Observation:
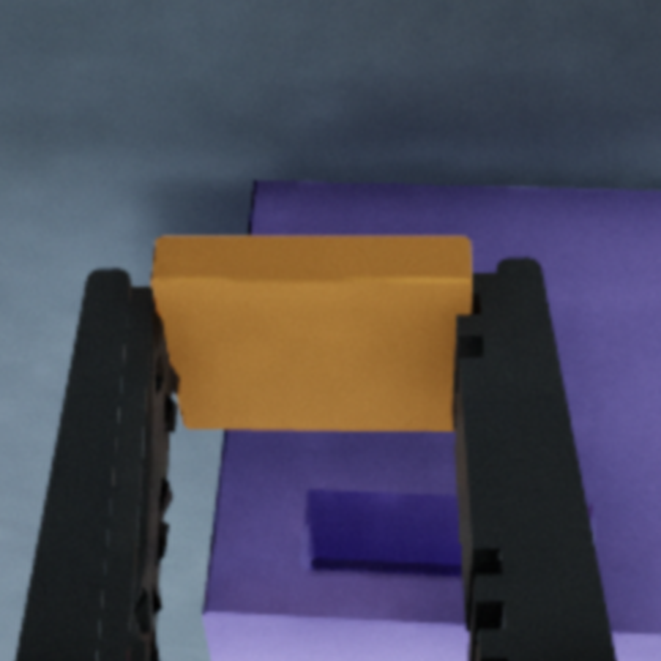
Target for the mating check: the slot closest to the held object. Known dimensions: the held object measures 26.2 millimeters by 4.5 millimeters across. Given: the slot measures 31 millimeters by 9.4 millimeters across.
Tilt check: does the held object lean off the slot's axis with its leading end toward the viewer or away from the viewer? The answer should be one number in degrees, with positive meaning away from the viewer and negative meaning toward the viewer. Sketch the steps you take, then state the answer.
Leading end at (323, 410)
20 mm back along its center line: (314, 297)
If it were straight, that would be at (315, 282)
The difference has a component of 14.5 px toward the viewer
At about 9.57 px/mm, that's 14.5 / 9.57 = 1.5 mm
Its back end leans asin(1.5 / 20) = 4° that way, so its leading end points away from the viewer
Answer: 4
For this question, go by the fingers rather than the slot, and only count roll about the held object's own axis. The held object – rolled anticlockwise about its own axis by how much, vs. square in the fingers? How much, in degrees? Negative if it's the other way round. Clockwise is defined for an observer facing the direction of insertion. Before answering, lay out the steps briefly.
Across its leading end, its midline runs from (185, 409) to (462, 410)
Square in the fingers, that would run from (185, 412) to (462, 407)
So it's rolled about 2° clockwise
Answer: -2
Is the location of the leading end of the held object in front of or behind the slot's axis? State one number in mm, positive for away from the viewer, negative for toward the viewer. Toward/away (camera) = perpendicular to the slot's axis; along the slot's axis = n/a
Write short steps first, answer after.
Leading end at (323, 410), slot at (447, 534)
Gap along the axis ≈ 26.2 mm
Pushed straight in, it lands at (331, 544)
Its miss has a component of 10.5 px toward the viewer
Scale that way ≈ 8.68 px/mm
Offset = 10.5 / 8.68 = 1.2 mm
Answer: -1.2
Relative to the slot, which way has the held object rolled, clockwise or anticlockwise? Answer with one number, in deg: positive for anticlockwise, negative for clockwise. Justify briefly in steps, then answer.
Across its leading end, its midline runs from (185, 409) to (462, 410)
Matched to the slot, that would run from (185, 404) to (462, 415)
So it's rolled about 2° anticlockwise
Answer: 2
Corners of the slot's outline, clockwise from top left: (305, 489), (592, 501), (598, 583), (298, 569)
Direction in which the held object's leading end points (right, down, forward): [0.06, 0.64, 0.77]
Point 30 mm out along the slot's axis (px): (454, 377)
